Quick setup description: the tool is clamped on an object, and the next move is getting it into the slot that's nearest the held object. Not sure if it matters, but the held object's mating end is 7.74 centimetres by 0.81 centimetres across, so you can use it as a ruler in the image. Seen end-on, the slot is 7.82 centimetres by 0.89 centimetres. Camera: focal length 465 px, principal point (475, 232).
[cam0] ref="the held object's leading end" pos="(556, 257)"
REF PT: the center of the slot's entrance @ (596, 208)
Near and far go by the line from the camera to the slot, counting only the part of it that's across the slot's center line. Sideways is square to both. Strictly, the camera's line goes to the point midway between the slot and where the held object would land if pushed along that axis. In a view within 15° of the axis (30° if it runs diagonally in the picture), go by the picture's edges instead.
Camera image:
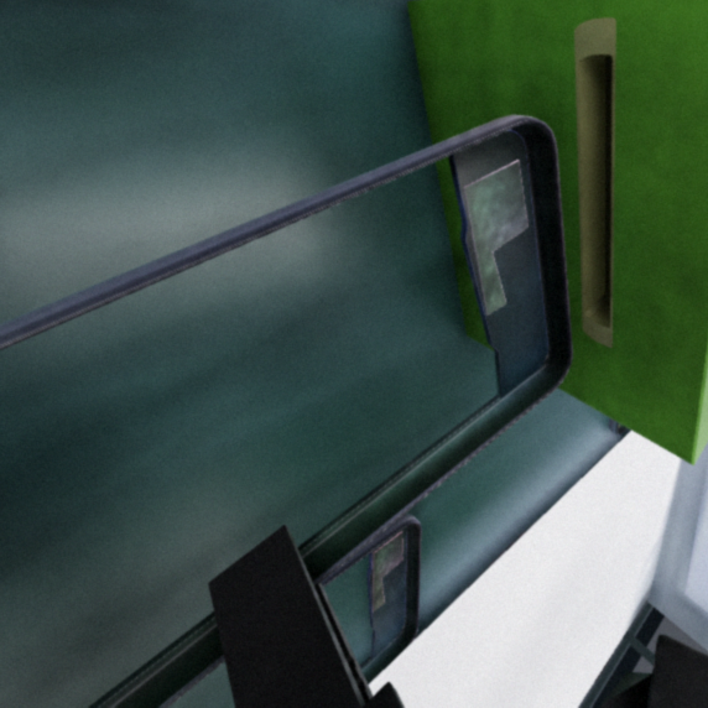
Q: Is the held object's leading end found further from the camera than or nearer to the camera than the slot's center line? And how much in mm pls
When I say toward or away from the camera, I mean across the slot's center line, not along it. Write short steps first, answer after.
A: Leading end at (556, 257), slot at (596, 208)
Gap along the axis ≈ 19.7 mm
Pushed straight in, it lands at (599, 224)
Its miss has a component of 7.1 px further from the camera
Scale that way ≈ 2.89 px/mm
Offset = 7.1 / 2.89 = 2.5 mm
Final answer: Further, 2.5 mm

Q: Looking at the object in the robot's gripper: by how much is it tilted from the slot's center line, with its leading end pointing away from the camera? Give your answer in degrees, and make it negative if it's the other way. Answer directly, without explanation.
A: -9

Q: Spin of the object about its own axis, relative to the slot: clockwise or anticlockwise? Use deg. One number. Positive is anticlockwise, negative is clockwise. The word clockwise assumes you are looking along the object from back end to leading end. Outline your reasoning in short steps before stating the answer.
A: Across its leading end, its midline runs from (543, 123) to (565, 355)
Matched to the slot, that would run from (541, 122) to (566, 356)
So it's rolled about 1° clockwise
Final answer: -1
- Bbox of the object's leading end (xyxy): [531, 120, 575, 362]
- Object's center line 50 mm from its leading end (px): (376, 372)
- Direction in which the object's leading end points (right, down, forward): [0.78, -0.43, 0.45]
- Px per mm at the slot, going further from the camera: 2.9
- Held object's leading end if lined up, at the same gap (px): (551, 240)
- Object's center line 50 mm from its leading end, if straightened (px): (393, 380)
